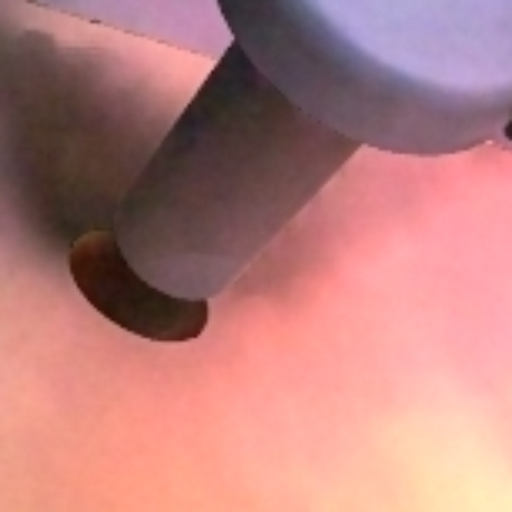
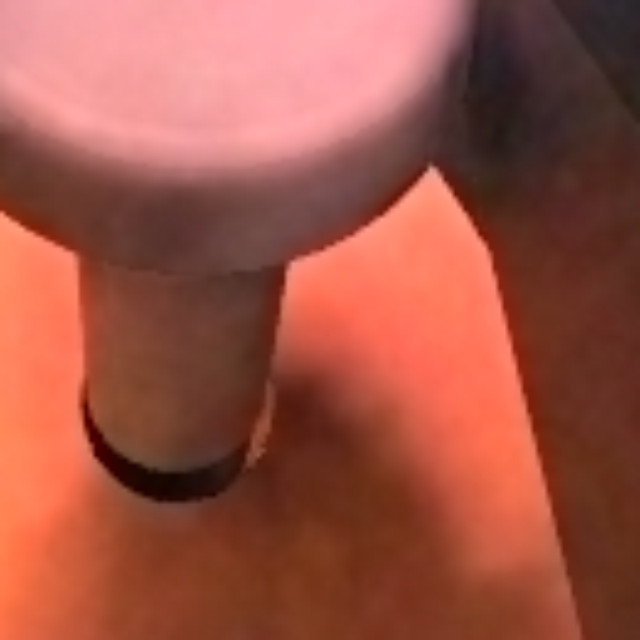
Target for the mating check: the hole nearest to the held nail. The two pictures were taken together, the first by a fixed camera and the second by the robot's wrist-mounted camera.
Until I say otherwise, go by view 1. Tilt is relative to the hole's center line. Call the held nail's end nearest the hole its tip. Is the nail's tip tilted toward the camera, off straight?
No.
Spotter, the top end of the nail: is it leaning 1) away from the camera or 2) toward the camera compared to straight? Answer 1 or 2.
2
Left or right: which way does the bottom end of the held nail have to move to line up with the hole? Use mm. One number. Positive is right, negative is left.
-0.8
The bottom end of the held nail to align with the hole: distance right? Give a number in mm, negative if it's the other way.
-0.8
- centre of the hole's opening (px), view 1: (139, 285)
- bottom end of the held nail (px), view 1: (177, 240)
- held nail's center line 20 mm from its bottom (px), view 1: (259, 140)
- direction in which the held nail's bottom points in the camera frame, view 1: [-0.50, 0.42, 0.76]
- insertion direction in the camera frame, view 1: [-0.53, 0.65, 0.55]
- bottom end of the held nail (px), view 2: (176, 385)
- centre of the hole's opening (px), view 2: (178, 398)
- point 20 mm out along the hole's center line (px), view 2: (204, 352)
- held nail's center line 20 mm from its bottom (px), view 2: (182, 250)
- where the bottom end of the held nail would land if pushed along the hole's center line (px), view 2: (168, 399)
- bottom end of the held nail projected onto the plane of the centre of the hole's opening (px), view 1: (146, 288)
